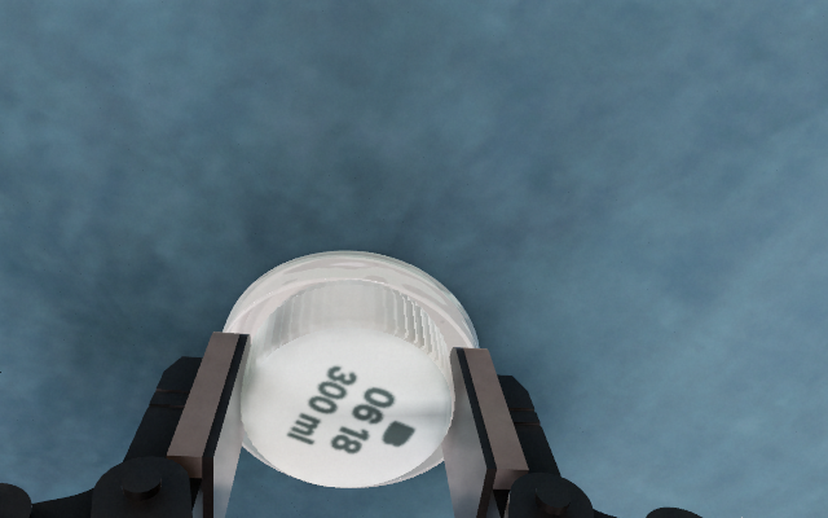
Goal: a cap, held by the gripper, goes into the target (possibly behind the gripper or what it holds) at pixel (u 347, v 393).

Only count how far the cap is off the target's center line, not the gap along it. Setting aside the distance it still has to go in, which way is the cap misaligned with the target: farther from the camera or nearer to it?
Nearer
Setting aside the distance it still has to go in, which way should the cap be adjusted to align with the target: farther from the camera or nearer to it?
Farther
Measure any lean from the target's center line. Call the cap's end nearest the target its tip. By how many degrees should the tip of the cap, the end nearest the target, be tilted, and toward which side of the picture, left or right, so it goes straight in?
4° to the right
